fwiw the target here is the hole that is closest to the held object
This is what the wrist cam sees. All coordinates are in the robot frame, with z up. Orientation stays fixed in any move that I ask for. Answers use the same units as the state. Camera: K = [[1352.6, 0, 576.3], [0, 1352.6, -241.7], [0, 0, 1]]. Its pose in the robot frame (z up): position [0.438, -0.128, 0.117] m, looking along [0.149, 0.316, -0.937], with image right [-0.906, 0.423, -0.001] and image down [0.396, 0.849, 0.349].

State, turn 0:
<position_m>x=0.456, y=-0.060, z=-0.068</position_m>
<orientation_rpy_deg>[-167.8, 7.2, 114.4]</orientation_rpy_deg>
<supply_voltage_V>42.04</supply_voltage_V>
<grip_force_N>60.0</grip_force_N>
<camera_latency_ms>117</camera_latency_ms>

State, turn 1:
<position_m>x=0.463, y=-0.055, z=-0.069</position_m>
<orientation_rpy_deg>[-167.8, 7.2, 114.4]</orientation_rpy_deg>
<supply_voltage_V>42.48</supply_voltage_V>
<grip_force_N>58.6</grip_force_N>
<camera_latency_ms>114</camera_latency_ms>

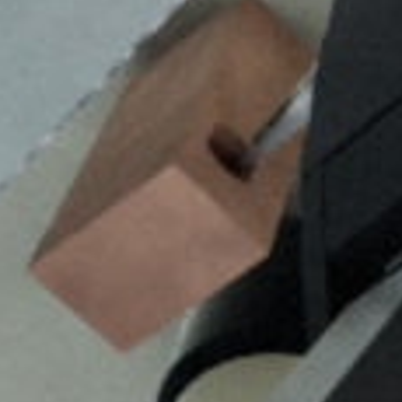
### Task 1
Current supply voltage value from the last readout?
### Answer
42.48 V
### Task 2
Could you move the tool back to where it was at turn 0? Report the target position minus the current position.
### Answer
x=-0.007, y=-0.005, z=0.001
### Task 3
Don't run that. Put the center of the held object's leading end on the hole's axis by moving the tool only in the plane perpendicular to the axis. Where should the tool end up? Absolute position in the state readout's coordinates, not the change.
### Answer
x=0.463, y=-0.057, z=-0.070
